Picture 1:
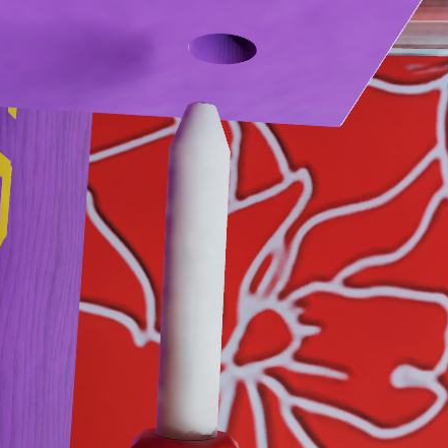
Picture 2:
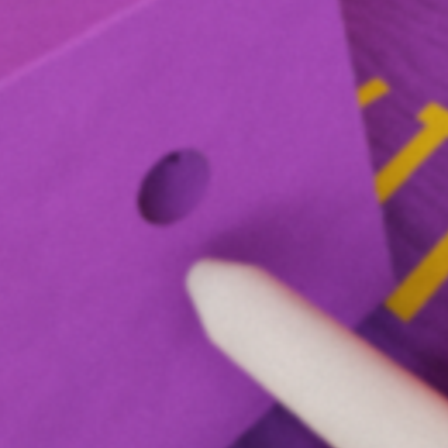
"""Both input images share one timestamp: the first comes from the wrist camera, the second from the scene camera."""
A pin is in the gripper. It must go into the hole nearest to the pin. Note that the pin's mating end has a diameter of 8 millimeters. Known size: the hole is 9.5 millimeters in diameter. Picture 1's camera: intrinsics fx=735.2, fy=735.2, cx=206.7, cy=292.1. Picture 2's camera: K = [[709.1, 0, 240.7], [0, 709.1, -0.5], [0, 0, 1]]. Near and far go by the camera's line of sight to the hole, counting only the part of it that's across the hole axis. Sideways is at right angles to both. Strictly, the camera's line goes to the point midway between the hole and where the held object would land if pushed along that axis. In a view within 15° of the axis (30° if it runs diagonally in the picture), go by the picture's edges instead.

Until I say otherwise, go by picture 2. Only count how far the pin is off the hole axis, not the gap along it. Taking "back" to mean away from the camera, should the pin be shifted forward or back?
forward
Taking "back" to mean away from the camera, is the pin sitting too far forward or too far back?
too far back
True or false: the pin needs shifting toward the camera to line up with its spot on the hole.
True
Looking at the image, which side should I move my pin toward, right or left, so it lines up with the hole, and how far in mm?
Right, 4.5 mm
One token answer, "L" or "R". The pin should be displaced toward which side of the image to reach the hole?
R
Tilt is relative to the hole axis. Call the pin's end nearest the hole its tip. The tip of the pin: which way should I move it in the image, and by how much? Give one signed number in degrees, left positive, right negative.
-7°
